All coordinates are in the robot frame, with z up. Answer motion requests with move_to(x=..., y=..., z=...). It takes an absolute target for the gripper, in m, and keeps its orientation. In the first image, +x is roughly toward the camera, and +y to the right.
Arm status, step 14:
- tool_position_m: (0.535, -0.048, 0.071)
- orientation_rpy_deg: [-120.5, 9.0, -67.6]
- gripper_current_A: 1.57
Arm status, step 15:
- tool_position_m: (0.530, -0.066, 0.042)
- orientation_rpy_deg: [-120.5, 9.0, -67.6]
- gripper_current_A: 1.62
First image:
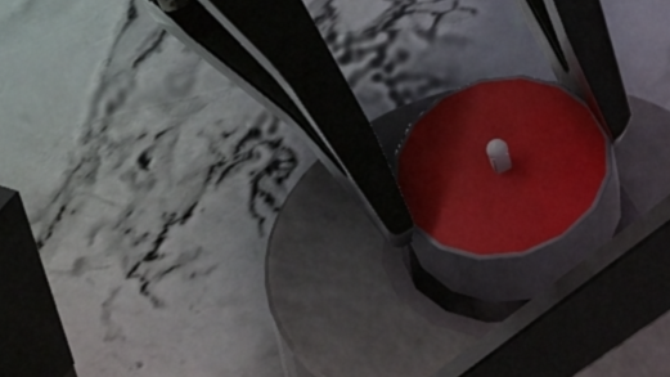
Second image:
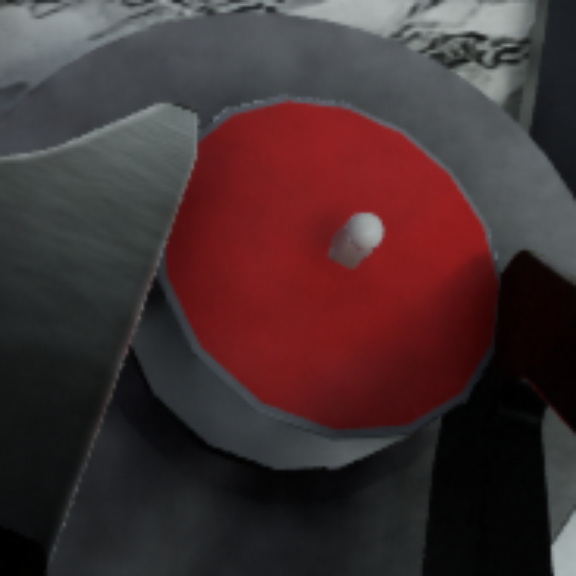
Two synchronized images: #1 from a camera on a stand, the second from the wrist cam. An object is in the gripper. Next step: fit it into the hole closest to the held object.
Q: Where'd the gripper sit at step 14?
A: (0.535, -0.048, 0.071)
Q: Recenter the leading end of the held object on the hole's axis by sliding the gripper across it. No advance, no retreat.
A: move_to(x=0.532, y=-0.067, z=0.042)
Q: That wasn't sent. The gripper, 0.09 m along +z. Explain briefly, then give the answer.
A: Now at (0.530, -0.066, 0.042)
Move by (0.000, 0.000, 0.090)
x: 0.530 + 0.000 = 0.530
y: -0.066 + 0.000 = -0.066
z: 0.042 + 0.090 = 0.132
So: move_to(x=0.530, y=-0.066, z=0.132)
